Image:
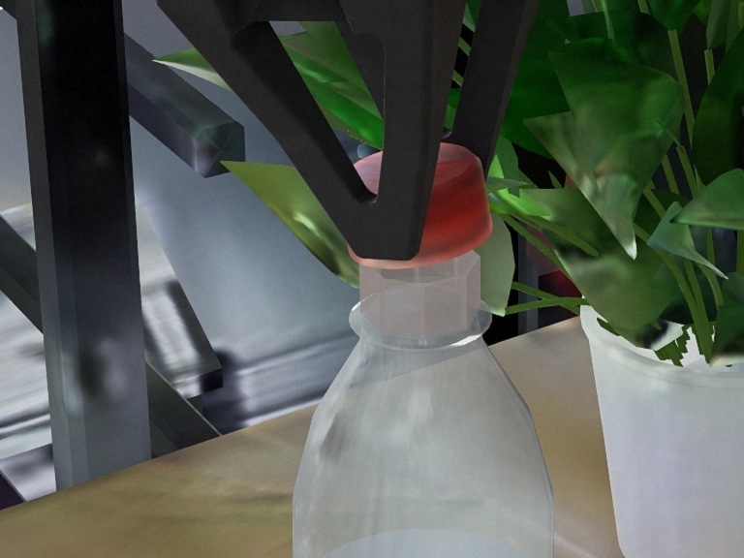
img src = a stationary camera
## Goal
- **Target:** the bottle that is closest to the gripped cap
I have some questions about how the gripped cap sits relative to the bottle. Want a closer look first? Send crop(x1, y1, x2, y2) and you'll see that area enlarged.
crop(270, 110, 500, 340)
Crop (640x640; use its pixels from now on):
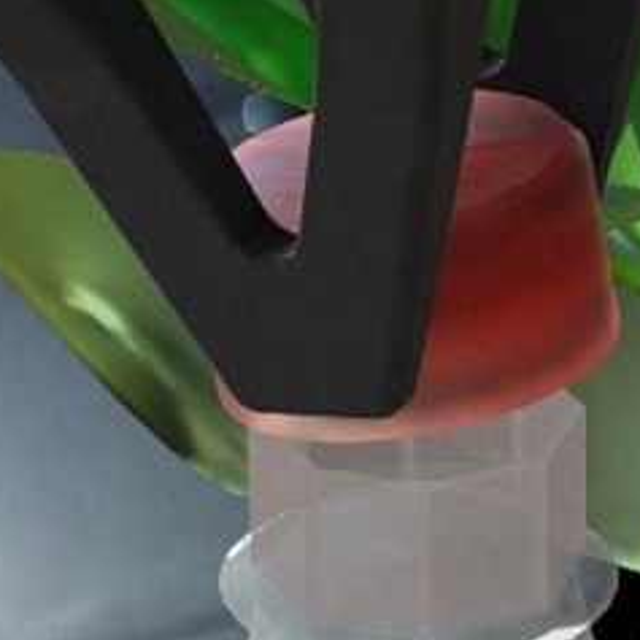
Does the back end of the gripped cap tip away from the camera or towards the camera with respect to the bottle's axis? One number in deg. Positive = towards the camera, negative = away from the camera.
-4
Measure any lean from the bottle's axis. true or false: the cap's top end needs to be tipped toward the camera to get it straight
true
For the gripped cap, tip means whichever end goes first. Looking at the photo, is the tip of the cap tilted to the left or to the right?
To the right.
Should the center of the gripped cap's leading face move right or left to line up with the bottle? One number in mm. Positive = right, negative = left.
0
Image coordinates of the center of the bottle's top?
(417, 413)
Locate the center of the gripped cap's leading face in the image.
(418, 356)
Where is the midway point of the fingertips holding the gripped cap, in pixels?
(420, 324)
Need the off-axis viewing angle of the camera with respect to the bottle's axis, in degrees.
63 deg
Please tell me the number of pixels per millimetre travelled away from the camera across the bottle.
5.7
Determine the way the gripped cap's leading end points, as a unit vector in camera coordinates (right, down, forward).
[0.18, 0.90, 0.39]
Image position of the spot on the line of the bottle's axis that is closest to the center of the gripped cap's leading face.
(416, 355)
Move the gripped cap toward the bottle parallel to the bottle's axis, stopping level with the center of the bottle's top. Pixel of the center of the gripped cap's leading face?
(419, 414)
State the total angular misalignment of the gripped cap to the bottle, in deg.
10 deg
